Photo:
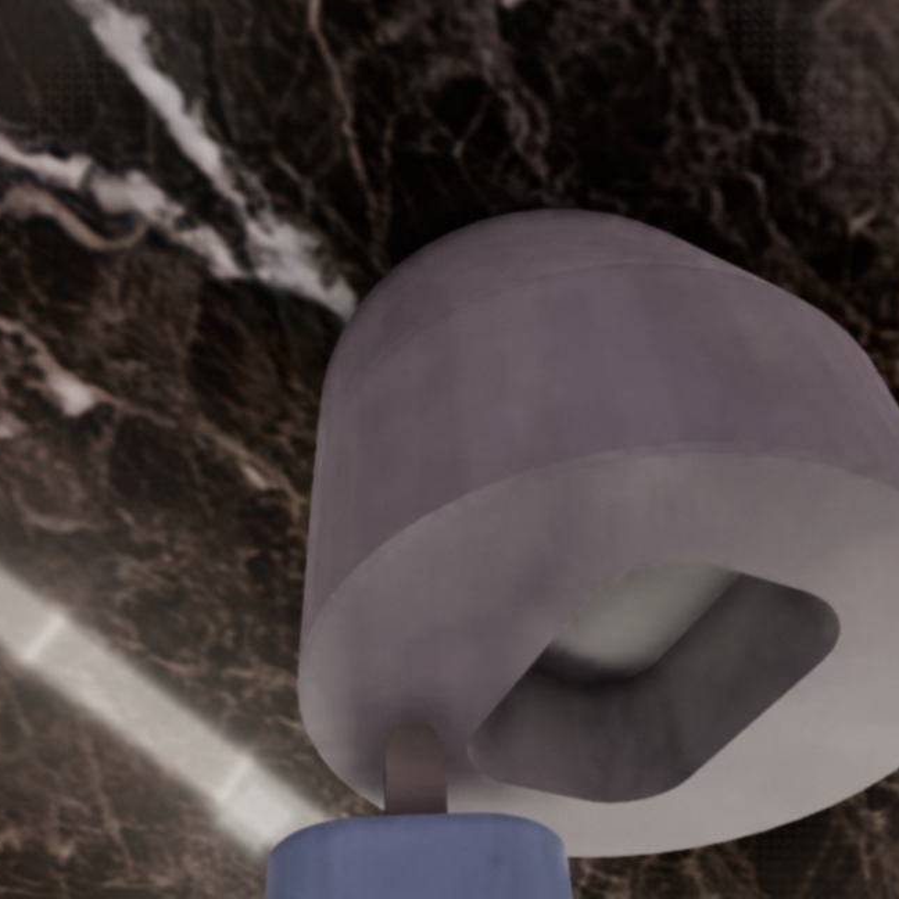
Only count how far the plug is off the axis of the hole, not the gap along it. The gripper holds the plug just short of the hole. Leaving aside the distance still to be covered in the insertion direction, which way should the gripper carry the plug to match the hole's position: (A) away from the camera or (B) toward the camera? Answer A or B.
B
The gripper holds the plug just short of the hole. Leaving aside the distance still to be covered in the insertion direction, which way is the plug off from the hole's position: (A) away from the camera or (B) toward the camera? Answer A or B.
A
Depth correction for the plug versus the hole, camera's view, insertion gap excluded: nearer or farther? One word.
nearer
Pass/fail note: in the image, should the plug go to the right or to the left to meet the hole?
To the right
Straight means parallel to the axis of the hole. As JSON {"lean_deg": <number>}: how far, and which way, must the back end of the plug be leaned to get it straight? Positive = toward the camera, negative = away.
{"lean_deg": 3}
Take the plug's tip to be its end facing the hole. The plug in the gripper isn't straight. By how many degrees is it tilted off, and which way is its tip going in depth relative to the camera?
3°, tip toward the camera
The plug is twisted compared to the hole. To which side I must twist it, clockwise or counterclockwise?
Clockwise
